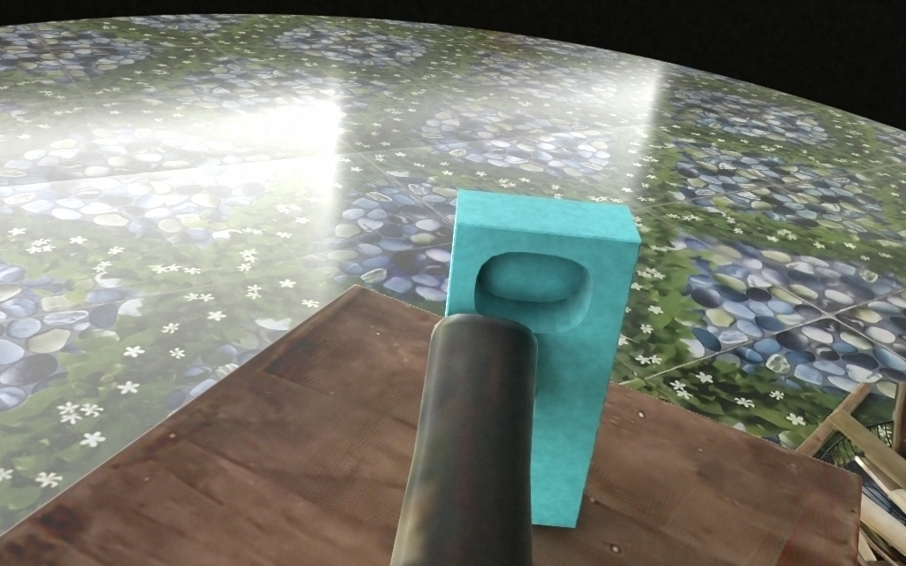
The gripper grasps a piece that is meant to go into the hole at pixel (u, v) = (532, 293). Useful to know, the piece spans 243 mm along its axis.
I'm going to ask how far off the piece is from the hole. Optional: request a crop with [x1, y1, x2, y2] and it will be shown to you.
[290, 96, 760, 566]
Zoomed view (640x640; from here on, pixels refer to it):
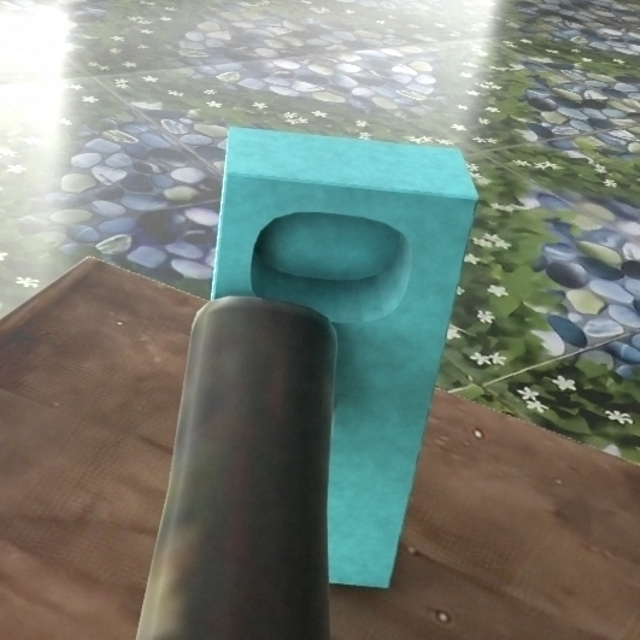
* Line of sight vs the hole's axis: 30°
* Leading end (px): (263, 342)
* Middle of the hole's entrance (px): (330, 269)
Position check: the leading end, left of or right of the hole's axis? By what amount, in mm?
13.9 mm left
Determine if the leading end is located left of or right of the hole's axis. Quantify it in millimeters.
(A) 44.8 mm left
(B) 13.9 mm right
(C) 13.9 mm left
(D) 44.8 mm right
C
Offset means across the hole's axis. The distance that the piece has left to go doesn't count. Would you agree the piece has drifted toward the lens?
No
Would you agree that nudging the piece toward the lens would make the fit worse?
No
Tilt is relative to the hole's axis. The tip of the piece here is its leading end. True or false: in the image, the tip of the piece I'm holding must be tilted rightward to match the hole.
False
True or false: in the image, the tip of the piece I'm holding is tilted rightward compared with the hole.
True
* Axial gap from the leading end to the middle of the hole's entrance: 2.8 mm
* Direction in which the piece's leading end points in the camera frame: [0.08, -0.43, 0.90]
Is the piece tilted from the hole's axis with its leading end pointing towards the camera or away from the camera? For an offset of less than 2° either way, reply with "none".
Away
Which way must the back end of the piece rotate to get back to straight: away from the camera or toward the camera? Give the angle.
Away from the camera, 3°
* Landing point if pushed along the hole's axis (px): (263, 334)
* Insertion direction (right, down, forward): [0.03, -0.48, 0.88]
